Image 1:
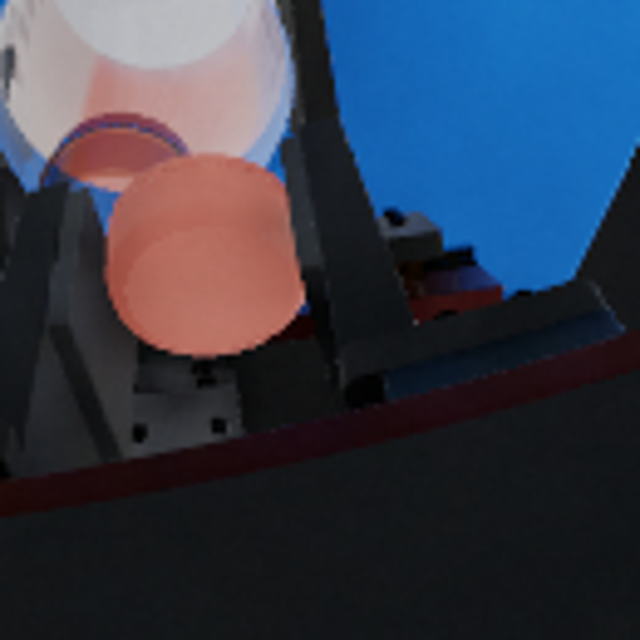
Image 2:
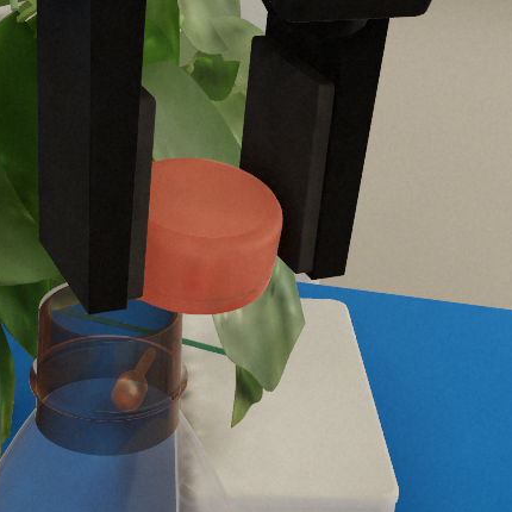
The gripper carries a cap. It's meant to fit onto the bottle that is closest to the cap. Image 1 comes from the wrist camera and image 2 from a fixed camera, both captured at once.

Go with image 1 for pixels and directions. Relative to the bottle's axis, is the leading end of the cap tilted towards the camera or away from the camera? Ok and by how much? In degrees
11° towards

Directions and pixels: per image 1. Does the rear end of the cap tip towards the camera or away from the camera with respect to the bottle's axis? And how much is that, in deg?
11° away

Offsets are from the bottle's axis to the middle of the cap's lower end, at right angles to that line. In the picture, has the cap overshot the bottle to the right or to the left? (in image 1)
It has overshot to the right.

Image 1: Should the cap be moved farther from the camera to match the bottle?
Yes

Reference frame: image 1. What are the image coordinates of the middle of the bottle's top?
(114, 238)

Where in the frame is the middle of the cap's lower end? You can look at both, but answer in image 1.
(204, 227)

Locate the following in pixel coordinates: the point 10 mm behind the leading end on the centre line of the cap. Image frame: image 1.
(207, 269)

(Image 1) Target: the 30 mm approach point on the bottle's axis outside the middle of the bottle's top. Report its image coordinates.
(101, 340)

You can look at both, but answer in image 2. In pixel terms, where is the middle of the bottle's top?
(111, 307)

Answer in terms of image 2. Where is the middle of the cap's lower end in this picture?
(190, 265)

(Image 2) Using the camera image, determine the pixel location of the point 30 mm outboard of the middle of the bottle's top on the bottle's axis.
(118, 149)

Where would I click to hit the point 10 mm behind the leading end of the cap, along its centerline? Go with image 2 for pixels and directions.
(197, 220)

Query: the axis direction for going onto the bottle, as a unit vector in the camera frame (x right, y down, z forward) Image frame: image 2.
[-0.09, 0.93, 0.37]

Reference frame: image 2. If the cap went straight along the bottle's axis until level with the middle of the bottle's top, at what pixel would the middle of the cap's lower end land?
(188, 292)

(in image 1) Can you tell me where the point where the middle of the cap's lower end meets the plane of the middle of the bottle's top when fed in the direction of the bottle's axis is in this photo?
(204, 211)
